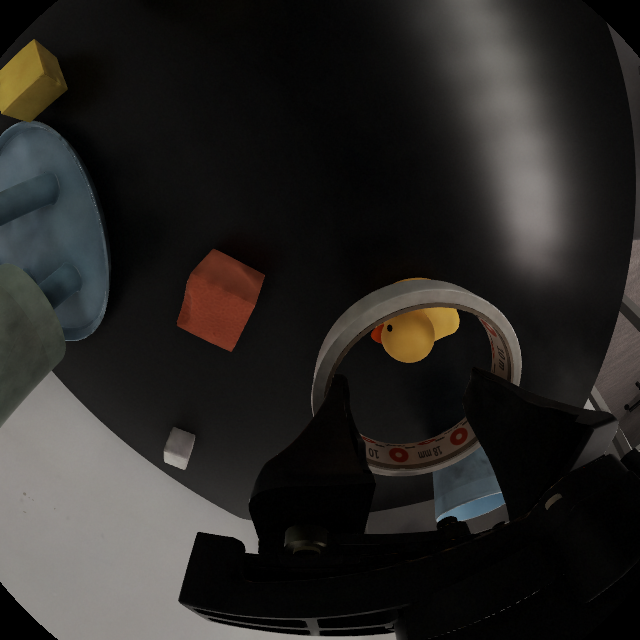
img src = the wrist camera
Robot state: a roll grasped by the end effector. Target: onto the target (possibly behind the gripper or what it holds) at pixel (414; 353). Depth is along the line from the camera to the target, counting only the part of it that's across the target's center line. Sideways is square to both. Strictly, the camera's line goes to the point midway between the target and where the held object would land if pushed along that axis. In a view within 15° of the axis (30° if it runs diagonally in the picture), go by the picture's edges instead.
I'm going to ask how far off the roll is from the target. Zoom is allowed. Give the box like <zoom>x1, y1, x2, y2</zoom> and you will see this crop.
<zoom>190, 260, 500, 570</zoom>
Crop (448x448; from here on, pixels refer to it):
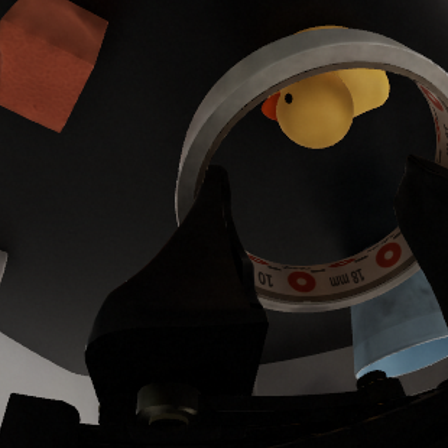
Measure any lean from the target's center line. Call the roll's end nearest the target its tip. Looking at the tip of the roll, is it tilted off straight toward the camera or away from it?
Away
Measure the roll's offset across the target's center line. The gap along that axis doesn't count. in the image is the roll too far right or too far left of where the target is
too far left
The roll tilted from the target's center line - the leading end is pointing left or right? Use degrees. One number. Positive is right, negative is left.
-5
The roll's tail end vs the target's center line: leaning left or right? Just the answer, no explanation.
Right
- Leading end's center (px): (325, 172)
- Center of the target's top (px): (324, 134)
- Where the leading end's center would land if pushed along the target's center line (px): (314, 136)
